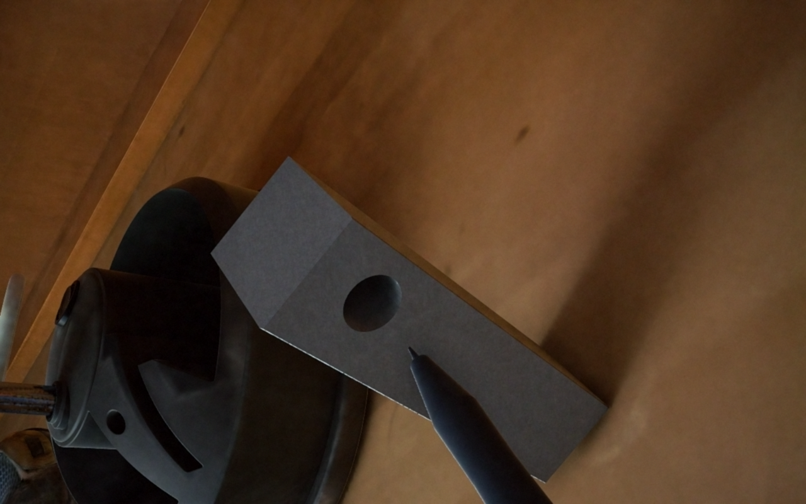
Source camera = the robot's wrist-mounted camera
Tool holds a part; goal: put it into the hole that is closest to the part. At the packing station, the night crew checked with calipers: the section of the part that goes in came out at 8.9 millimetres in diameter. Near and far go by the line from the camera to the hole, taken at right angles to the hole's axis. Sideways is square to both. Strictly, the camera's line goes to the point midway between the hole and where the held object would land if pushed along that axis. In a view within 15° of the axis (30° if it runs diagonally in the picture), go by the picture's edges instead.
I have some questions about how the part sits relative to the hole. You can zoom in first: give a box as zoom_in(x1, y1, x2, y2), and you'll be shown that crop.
zoom_in(330, 250, 570, 490)
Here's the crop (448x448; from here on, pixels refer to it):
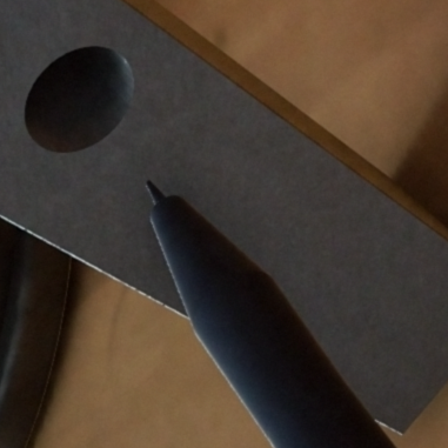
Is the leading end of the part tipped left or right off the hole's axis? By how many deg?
5° right
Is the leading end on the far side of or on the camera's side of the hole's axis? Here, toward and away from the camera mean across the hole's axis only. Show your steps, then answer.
Leading end at (147, 181), hole at (80, 100)
Gap along the axis ≈ 10.5 mm
Pushed straight in, it lands at (101, 130)
Its miss has a component of 36.8 px away from the camera
Scale that way ≈ 6.9 px/mm
Offset = 36.8 / 6.9 = 5.3 mm
Final answer: Far side
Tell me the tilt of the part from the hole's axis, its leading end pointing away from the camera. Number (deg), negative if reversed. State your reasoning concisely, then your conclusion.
If it were straight, the part would be seen about 45° from end-on
It's seen about 46° from end-on
Its tail end leans 46 - 45 = 1° away from the camera, so its leading end points towards the camera
Final answer: -1
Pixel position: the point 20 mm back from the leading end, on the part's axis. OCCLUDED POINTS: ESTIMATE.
(235, 308)
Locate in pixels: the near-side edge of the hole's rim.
(48, 65)
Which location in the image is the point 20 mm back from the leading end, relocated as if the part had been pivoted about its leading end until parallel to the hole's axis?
(250, 295)
